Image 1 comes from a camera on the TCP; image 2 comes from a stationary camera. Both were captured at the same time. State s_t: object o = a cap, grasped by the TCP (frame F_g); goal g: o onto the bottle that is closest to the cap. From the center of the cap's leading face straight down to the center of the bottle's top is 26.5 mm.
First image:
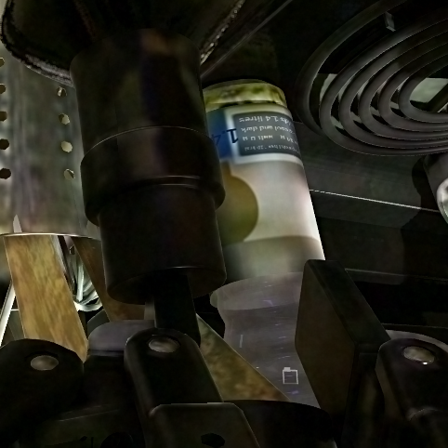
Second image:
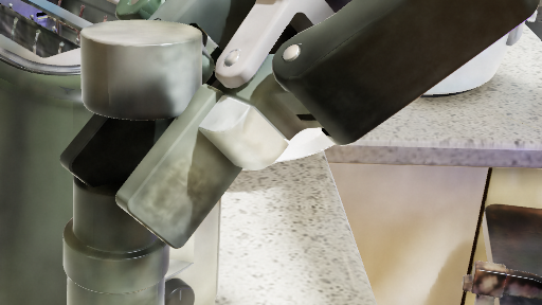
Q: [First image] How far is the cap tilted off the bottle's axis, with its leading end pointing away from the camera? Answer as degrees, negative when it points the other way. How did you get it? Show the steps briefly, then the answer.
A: If it were straight, the cap would be seen about 83° from end-on
It's seen about 79° from end-on
Its back end leans 83 - 79 = 4° towards the camera, so its leading end points away from the camera
Answer: +4
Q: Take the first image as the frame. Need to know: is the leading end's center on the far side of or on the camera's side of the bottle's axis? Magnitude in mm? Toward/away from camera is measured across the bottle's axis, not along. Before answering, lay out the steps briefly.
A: The first image: leading end at (251, 415), bottle at (166, 287)
The second image: leading end at (142, 104), bottle at (118, 175)
Let g be the gap along the axis, d the offset away from the first image's camera, and s the offset to the right in the first image
s ≈ 12.3 mm
In the first image it looks 26.0 mm out along the axis: 0.96 g + 0.29 d - 0.01 s = 26.0
In the second image it looks 5.5 mm across the axis (right is positive): -0.79 d + 0.61 s = 5.5
Solving: g = 26.4 mm, d = 2.5 mm
Answer: far side, 2.5 mm
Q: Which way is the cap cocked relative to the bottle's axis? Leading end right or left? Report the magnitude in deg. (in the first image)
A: right, 8°
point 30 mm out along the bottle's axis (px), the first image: (188, 441)
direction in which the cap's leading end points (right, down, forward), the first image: [0.04, -0.89, 0.46]
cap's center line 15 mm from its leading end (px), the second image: (141, 46)
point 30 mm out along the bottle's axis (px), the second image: (120, 74)
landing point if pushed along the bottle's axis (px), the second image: (139, 195)
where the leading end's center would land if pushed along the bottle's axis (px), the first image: (227, 282)
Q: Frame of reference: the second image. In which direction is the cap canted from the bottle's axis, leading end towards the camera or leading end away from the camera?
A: towards
